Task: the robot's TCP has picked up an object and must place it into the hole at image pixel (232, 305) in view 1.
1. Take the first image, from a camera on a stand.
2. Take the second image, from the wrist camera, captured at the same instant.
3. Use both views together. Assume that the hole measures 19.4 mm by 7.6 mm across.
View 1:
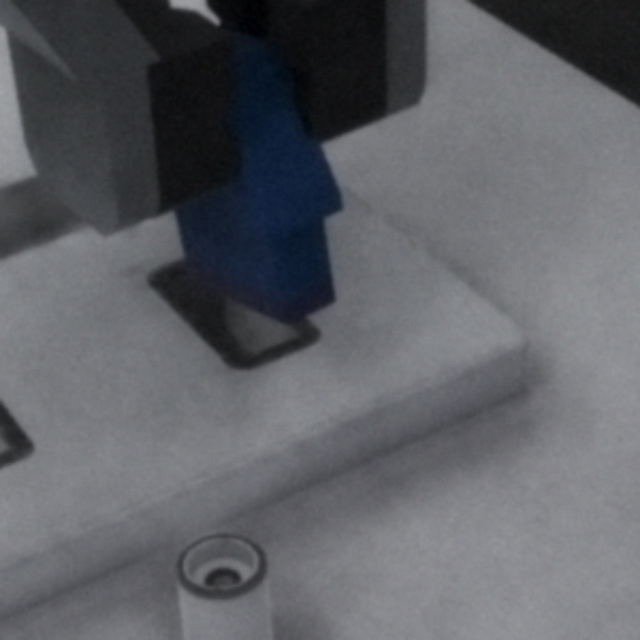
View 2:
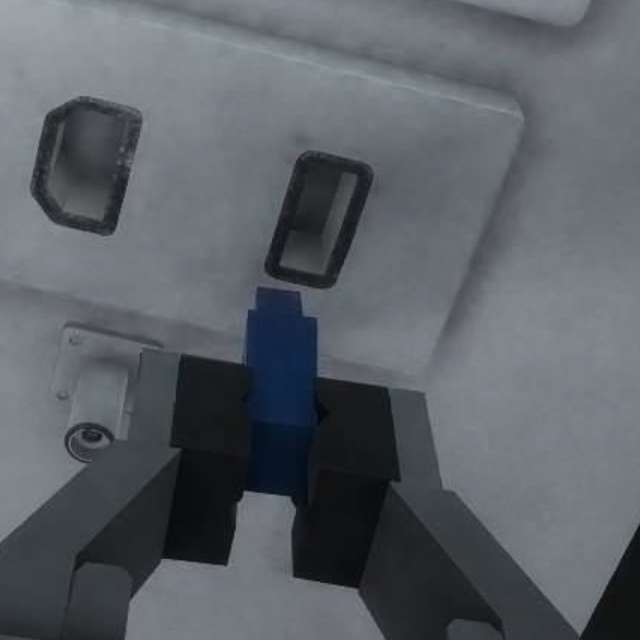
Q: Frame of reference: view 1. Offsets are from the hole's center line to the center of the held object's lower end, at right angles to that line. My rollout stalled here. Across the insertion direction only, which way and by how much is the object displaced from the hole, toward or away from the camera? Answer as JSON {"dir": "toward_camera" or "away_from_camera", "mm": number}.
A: {"dir": "toward_camera", "mm": 14.7}
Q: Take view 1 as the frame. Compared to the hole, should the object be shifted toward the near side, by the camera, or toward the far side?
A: Toward the far side, 14.7 mm.
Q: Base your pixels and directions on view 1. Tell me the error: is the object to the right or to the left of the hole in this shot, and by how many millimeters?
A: To the right, 3.4 millimeters
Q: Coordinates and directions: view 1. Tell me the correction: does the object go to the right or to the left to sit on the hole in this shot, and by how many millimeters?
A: To the left, 3.4 millimeters
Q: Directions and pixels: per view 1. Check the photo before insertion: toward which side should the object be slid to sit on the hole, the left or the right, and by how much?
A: The left, 3.4 mm
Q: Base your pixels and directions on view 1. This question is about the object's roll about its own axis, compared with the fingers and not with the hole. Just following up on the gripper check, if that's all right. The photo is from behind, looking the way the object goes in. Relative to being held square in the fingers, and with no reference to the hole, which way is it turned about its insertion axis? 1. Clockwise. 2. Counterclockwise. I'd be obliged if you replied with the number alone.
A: 2
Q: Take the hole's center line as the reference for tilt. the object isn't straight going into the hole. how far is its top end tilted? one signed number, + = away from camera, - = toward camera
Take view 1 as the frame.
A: +9.3°
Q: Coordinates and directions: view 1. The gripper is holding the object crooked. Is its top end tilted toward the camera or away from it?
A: away
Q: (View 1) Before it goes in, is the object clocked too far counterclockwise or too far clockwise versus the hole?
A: counterclockwise
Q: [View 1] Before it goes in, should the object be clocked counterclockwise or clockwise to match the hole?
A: clockwise
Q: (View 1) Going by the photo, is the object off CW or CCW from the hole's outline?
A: It's off 6.9° CCW.
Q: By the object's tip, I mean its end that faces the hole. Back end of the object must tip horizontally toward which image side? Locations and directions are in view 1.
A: Right
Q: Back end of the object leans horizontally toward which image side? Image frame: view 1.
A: Left
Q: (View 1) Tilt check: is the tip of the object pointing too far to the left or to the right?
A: right
